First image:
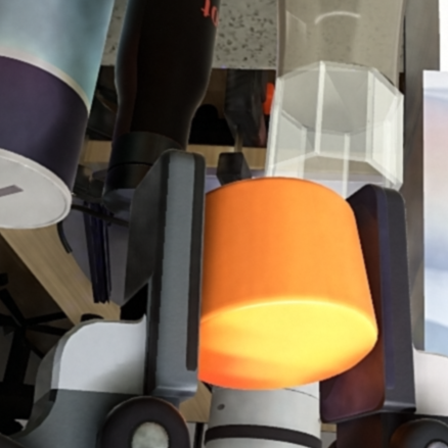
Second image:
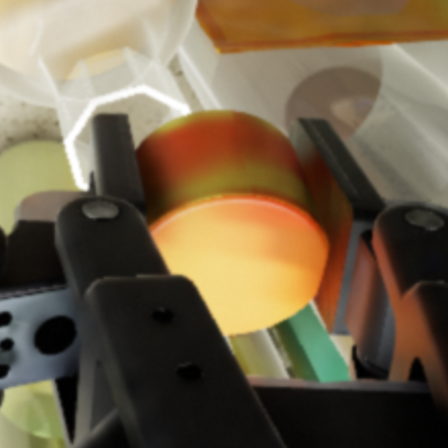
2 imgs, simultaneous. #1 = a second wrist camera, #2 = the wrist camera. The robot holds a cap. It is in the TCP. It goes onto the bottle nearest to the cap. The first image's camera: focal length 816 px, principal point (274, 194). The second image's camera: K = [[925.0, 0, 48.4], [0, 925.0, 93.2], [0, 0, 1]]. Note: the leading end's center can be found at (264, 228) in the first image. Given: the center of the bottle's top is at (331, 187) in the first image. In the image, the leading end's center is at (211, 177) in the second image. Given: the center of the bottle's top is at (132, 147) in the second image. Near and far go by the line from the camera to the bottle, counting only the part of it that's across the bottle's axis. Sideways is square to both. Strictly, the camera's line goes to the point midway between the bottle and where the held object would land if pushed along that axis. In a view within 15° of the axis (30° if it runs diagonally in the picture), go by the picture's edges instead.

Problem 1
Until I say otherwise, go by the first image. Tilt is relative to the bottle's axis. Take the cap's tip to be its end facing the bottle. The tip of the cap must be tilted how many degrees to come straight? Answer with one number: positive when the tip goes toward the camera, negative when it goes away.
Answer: +8°
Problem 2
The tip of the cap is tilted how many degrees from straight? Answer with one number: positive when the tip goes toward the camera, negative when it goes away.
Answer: -8°
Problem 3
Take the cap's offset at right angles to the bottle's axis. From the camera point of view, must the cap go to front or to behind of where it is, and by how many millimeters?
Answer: To behind, 4.9 mm
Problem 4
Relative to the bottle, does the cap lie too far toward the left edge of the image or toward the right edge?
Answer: It lies too far toward the left edge.
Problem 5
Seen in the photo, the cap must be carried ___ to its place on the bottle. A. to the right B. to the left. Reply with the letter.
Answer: A
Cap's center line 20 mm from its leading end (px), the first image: (275, 335)
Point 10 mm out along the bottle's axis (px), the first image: (328, 237)
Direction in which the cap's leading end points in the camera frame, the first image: [-0.09, -0.81, 0.58]
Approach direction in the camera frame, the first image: [0.08, -0.88, 0.46]
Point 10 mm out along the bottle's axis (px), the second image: (142, 173)
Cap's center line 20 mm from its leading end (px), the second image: (227, 258)
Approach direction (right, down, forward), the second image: [-0.09, -0.41, 0.91]
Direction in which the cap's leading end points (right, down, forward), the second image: [0.02, -0.58, 0.82]
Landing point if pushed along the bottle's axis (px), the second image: (196, 147)
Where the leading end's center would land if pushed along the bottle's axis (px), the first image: (269, 169)
